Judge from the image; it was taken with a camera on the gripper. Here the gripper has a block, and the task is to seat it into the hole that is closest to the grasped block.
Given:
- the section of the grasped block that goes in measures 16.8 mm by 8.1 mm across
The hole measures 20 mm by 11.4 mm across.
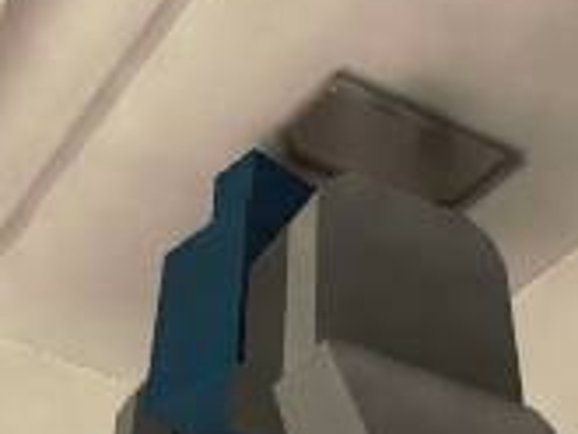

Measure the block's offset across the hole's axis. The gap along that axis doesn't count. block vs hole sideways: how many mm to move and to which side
10 mm, right
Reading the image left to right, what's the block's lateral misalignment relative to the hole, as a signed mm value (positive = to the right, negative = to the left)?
-10 mm
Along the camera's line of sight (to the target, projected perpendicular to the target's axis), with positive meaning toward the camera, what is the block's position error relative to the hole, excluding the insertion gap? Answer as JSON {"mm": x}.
{"mm": -4}
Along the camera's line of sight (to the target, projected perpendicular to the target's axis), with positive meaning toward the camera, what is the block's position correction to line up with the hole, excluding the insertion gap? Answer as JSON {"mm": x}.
{"mm": 4}
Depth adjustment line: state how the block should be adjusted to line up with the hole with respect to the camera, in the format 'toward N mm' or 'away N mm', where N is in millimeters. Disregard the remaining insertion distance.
toward 4 mm
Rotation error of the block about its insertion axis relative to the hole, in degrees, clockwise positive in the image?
+11
